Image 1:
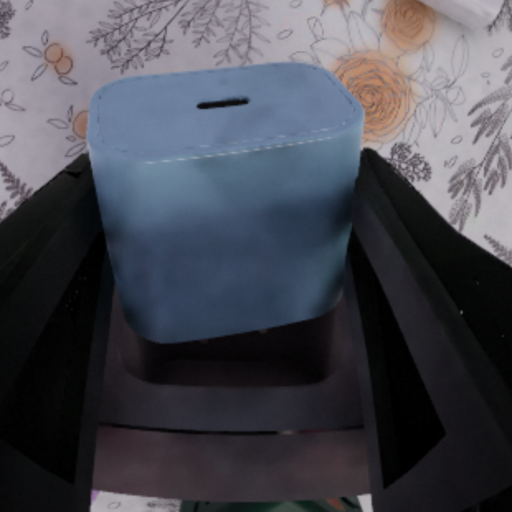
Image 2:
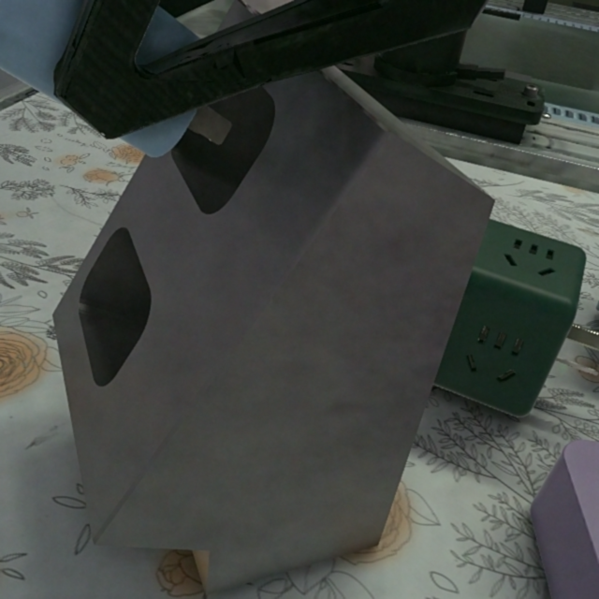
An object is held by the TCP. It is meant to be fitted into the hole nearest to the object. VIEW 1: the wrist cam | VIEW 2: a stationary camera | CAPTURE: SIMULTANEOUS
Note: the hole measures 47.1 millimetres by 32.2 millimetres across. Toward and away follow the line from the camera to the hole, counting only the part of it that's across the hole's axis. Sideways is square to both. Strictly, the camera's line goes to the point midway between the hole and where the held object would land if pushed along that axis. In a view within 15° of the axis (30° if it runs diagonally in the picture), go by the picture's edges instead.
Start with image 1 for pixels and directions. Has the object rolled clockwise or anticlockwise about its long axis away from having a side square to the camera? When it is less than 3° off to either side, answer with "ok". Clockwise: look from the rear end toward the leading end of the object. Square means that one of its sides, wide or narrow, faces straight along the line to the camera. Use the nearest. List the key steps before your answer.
Across its leading end, its midline runs from (199, 334) to (263, 323)
Square to the camera, that would run from (198, 330) to (264, 327)
So it's rolled about 10° anticlockwise
Final answer: anticlockwise
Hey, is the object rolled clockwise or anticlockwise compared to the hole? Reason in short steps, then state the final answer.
Across its leading end, its midline runs from (199, 334) to (263, 323)
Matched to the hole, that would run from (198, 328) to (264, 329)
So it's rolled about 14° anticlockwise
Final answer: anticlockwise
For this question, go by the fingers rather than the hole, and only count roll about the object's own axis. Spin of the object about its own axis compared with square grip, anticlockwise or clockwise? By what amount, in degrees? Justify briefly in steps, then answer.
Across its leading end, its midline runs from (199, 334) to (263, 323)
Square in the fingers, that would run from (198, 328) to (264, 329)
So it's rolled about 13° anticlockwise
Final answer: 13° anticlockwise
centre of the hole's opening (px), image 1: (231, 331)
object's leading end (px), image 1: (231, 329)
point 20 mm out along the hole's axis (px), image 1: (227, 265)
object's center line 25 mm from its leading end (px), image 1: (228, 251)
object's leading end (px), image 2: (215, 129)
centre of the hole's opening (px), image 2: (217, 130)
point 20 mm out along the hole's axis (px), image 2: (147, 93)
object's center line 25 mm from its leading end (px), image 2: (130, 72)
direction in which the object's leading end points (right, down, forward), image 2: [0.68, 0.35, 0.64]
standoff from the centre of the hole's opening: 0.6 mm
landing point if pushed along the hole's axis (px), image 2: (217, 130)
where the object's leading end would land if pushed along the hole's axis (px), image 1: (231, 331)
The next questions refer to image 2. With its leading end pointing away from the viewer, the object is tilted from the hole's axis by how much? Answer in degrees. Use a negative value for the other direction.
1
